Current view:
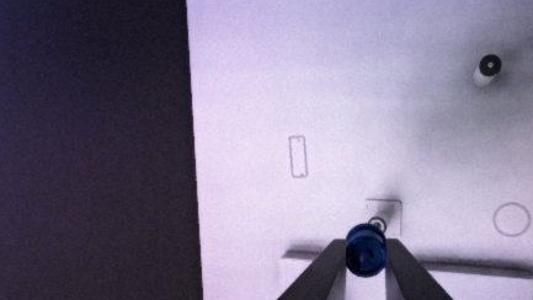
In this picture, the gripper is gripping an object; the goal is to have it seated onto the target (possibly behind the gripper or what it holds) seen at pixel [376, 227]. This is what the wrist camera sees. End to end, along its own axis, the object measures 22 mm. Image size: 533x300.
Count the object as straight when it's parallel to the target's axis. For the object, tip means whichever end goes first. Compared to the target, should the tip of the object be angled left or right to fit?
Right.

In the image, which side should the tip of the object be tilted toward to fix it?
Right

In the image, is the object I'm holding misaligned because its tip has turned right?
No
